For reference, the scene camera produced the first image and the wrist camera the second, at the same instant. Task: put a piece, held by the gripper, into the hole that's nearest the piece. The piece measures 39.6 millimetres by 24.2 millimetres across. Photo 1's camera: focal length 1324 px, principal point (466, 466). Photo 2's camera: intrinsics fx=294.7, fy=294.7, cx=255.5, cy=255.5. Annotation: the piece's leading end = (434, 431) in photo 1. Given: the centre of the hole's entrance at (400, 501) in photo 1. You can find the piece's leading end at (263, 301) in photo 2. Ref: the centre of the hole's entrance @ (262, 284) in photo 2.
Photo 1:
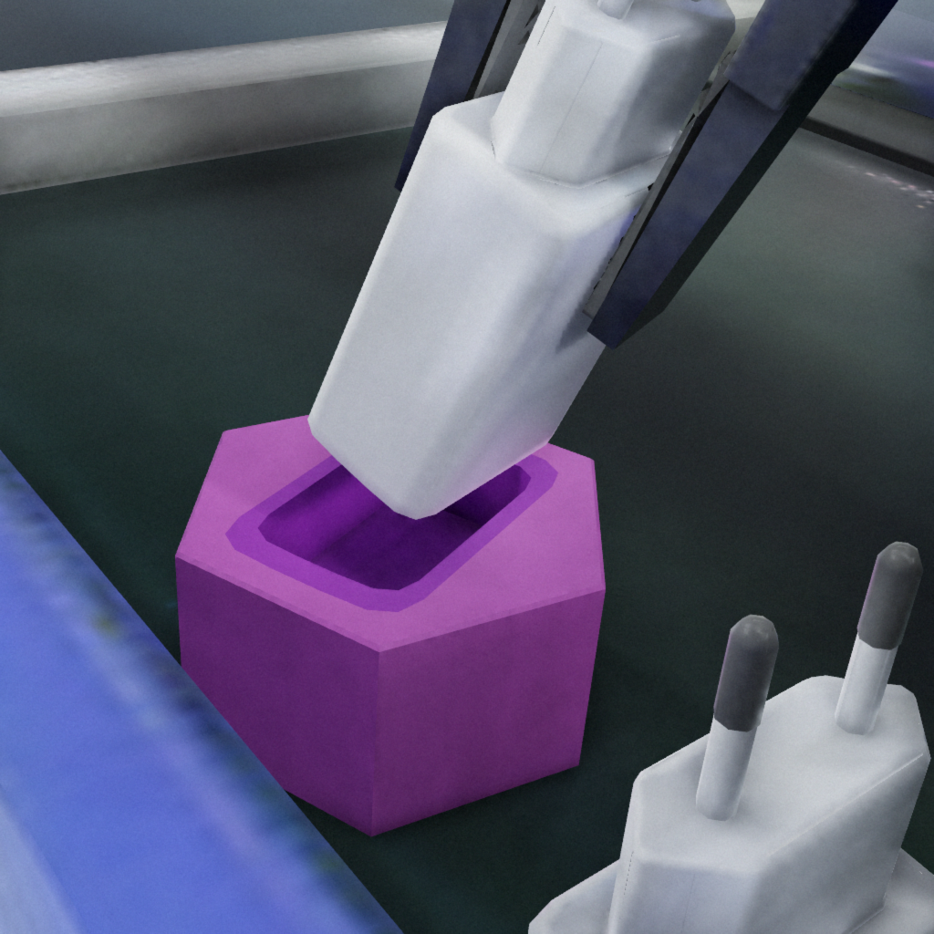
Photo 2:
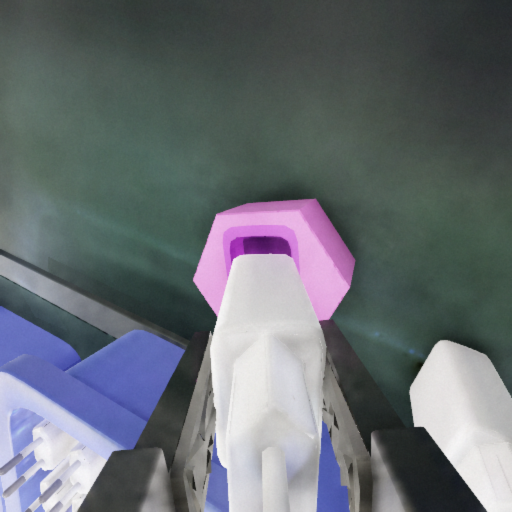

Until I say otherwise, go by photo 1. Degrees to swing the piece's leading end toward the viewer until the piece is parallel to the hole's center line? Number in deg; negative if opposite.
12
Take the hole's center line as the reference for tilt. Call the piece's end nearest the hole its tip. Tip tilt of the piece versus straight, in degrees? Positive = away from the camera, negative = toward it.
+12°
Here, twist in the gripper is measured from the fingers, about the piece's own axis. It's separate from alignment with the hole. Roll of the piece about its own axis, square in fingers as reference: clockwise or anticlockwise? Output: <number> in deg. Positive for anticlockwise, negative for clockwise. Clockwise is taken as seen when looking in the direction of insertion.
-5
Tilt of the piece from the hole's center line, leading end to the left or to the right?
left
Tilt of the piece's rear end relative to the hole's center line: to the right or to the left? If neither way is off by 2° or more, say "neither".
right
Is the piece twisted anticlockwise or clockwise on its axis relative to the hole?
clockwise
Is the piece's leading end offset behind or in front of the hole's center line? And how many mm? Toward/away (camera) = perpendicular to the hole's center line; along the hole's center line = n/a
4 mm in front
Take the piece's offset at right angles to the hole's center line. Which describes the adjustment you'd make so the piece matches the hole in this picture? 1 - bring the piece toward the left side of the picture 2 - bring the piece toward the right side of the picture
1
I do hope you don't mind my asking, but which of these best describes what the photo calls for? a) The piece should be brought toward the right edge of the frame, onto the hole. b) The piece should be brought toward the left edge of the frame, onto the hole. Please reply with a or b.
b
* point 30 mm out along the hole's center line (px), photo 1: (408, 334)
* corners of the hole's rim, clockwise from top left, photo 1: (243, 531), (403, 421), (543, 474), (396, 600)
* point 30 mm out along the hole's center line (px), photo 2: (234, 315)
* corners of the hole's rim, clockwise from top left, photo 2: (227, 236), (290, 235), (296, 330), (239, 324)
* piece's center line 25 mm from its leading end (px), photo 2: (265, 335)
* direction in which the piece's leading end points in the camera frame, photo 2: [0.00, -0.28, 0.96]
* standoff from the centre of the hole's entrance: 16 mm
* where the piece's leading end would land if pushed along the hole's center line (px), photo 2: (275, 286)
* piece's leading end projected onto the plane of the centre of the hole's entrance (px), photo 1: (428, 516)
